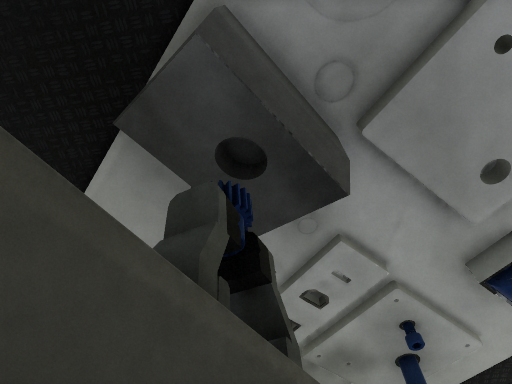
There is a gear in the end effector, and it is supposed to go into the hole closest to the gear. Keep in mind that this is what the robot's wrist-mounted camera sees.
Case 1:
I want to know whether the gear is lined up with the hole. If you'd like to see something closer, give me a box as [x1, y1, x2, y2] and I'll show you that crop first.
[140, 50, 320, 230]
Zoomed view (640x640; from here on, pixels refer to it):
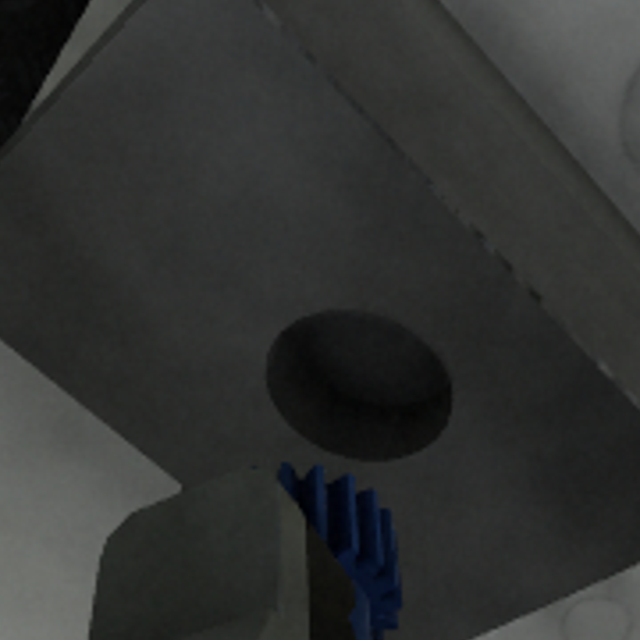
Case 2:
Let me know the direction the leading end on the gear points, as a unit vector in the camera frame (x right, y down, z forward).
[-0.08, -0.72, 0.69]
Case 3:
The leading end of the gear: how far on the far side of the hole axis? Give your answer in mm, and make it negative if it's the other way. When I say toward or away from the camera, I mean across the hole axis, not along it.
-6
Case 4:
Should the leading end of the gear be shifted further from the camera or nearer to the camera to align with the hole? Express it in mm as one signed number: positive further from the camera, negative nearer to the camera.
6
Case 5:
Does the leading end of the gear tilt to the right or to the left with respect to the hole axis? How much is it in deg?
15 degrees left
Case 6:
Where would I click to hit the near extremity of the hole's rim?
(384, 317)
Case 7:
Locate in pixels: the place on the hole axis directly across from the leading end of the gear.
(292, 574)
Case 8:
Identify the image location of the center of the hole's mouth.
(358, 389)
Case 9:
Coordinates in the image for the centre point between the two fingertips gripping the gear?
(305, 612)
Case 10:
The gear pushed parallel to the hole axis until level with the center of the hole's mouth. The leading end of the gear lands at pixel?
(358, 352)
